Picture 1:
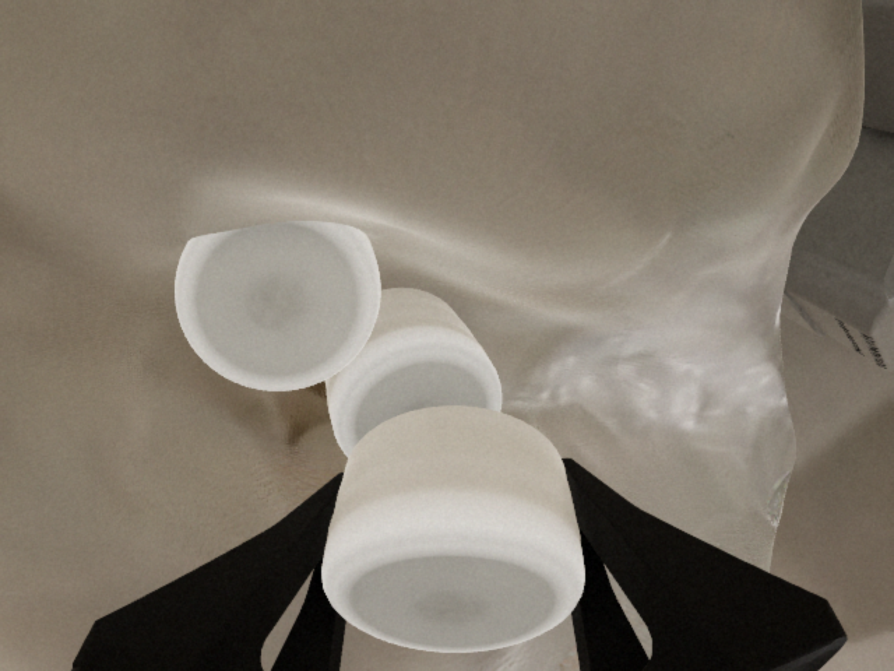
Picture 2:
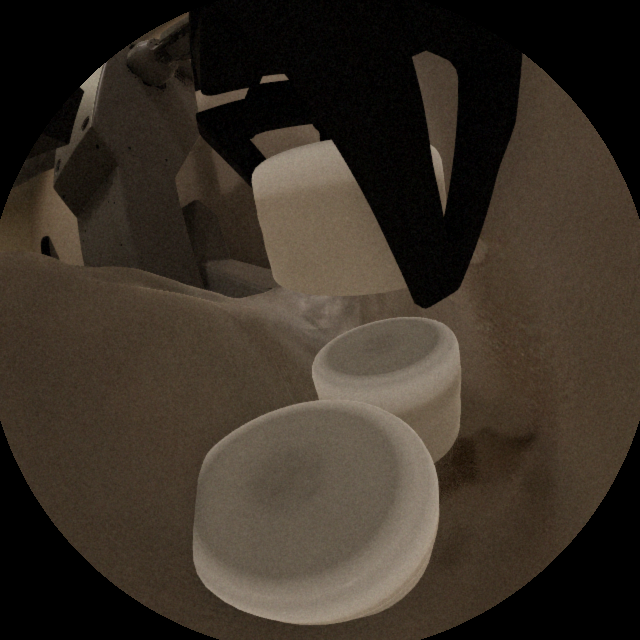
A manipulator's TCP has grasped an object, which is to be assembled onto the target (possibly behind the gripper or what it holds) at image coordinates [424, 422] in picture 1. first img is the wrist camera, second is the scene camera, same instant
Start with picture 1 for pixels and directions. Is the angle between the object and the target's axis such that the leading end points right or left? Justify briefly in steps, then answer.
Leading end at (454, 493)
30 mm back along its center line: (452, 602)
If it were straight, that would be at (502, 594)
The difference has a component of 48.1 px left
At about 5.08 px/mm, that's 48.1 / 5.08 = 9.5 mm
Its tail end leans asin(9.5 / 30) = 18° that way, so its leading end points right
Answer: Right
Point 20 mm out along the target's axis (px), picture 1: (445, 467)
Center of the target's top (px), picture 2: (380, 341)
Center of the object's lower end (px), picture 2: (357, 255)
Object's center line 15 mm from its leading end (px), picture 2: (352, 207)
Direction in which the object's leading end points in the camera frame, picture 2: [0.17, 0.83, 0.54]
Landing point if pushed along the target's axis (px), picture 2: (380, 342)
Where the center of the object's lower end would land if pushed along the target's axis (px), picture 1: (422, 421)
